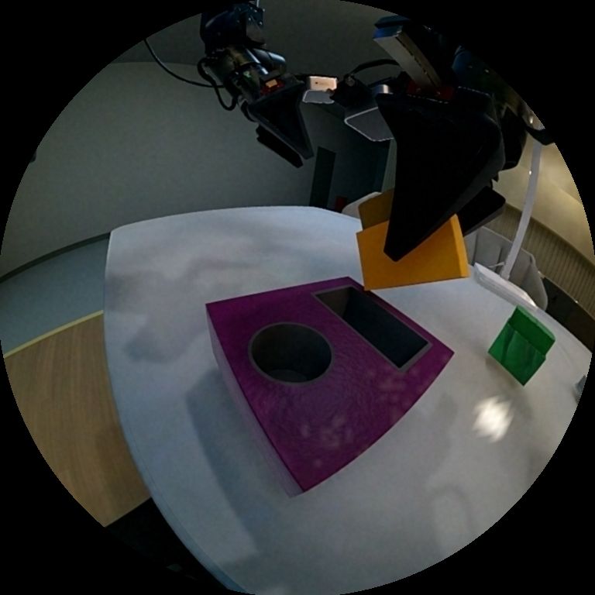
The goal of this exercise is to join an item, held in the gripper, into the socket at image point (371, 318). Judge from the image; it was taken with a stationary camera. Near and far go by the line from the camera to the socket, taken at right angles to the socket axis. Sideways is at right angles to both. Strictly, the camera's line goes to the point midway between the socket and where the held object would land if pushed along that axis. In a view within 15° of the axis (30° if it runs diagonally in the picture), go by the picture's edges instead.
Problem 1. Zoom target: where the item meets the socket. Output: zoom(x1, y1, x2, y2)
zoom(300, 190, 540, 430)
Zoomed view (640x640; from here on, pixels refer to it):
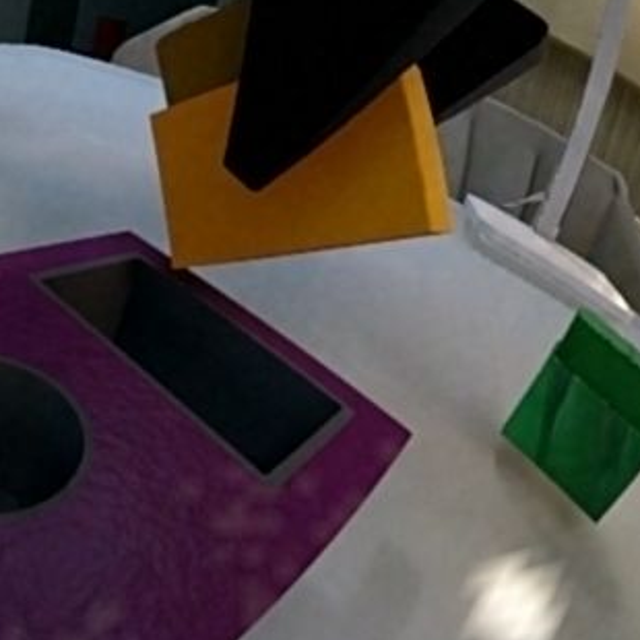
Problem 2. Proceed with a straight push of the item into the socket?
No. Swing the item's tail end 29.6 degrees right and 21.3 degrees closer to the camera, pivoting on its lower end. Move the item 17.6 mm left and 24.7 mm closer to the camera. Then push it straight in.
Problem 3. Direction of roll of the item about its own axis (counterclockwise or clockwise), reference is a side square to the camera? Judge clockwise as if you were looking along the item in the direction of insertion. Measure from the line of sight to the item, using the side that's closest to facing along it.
clockwise
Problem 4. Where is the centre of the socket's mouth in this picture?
[190, 342]
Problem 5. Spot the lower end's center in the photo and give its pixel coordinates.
[315, 250]
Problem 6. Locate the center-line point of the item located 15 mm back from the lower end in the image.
[305, 184]
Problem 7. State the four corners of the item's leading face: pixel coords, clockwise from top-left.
[171, 269], [432, 232], [453, 232], [235, 262]
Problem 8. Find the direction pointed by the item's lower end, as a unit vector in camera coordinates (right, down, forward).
[0.12, 0.99, -0.02]
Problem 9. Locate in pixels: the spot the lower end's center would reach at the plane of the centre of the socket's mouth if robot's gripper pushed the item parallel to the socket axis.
[282, 325]
